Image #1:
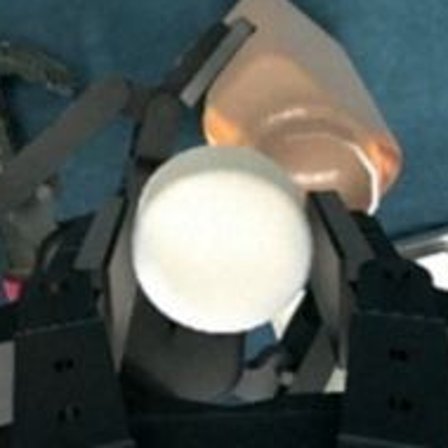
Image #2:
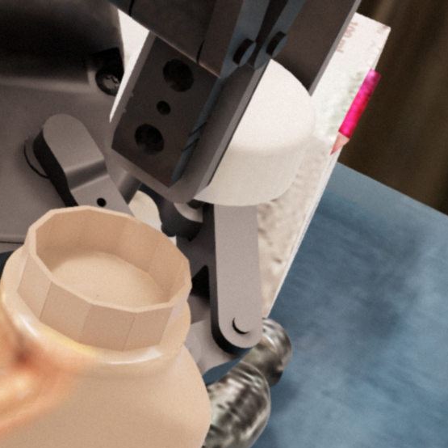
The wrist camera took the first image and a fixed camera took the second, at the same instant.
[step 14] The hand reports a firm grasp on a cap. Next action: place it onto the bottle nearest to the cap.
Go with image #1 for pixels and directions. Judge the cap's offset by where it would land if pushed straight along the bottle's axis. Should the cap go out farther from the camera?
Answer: Yes
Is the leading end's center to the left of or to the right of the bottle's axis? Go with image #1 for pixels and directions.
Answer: Left
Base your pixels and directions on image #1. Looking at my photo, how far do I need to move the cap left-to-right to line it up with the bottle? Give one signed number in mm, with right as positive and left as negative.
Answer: +24 mm
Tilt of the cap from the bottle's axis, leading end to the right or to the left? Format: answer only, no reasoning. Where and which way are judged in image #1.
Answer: Left
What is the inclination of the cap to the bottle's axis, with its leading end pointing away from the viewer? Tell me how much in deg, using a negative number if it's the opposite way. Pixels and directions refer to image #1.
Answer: +0.6
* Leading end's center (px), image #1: (220, 222)
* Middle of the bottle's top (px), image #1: (312, 192)
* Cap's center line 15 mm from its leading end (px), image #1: (222, 255)
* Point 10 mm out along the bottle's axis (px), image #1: (316, 210)
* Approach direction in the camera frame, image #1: [0.06, -0.28, 0.96]
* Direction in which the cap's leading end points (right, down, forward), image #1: [0.01, -0.27, 0.96]
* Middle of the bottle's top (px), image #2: (111, 256)
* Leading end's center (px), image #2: (202, 145)
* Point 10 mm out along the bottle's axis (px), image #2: (124, 218)
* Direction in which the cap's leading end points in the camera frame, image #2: [-0.30, 0.76, 0.58]
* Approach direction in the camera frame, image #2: [-0.32, 0.78, 0.53]
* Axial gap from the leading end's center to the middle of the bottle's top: 20 mm
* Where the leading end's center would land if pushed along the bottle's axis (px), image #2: (175, 219)
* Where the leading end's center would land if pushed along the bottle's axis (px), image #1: (223, 185)
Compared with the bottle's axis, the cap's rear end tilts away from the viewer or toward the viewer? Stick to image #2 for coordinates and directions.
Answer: Toward
